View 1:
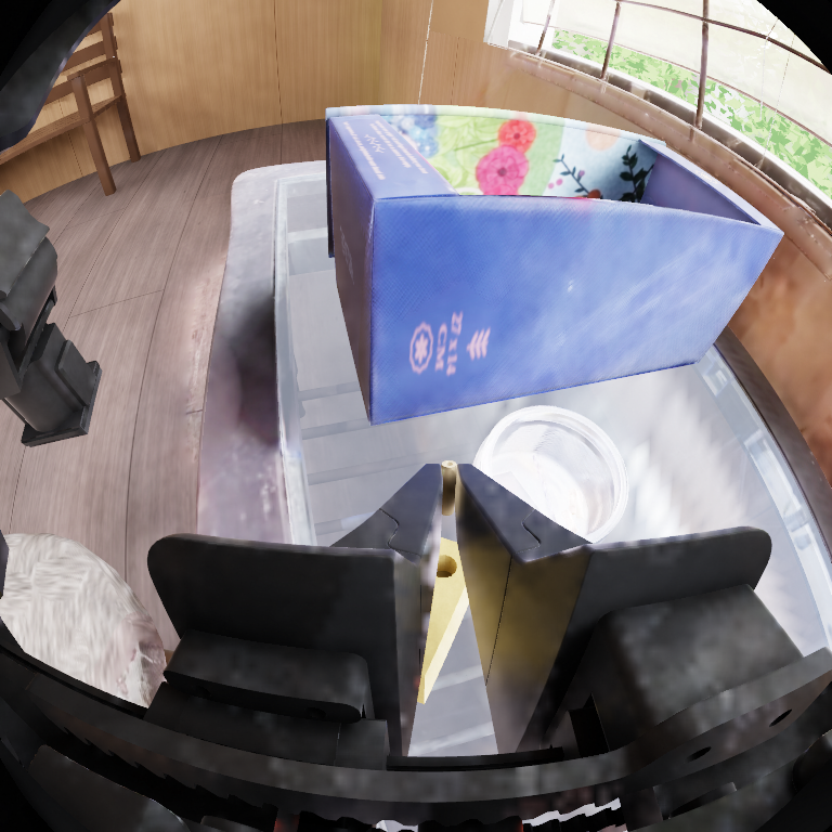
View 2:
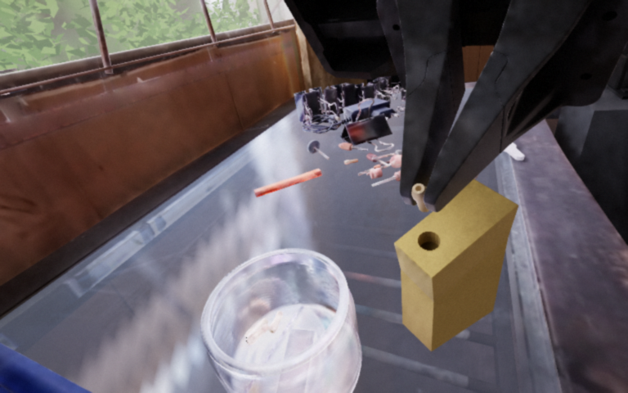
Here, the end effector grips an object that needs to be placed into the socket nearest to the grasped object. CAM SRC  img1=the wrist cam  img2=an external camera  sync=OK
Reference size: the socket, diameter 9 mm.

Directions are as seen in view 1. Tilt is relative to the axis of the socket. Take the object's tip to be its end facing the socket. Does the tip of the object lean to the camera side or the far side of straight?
It leans to the camera side, by 12°.
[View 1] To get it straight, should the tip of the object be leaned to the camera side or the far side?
Lean it 12° to the far side.
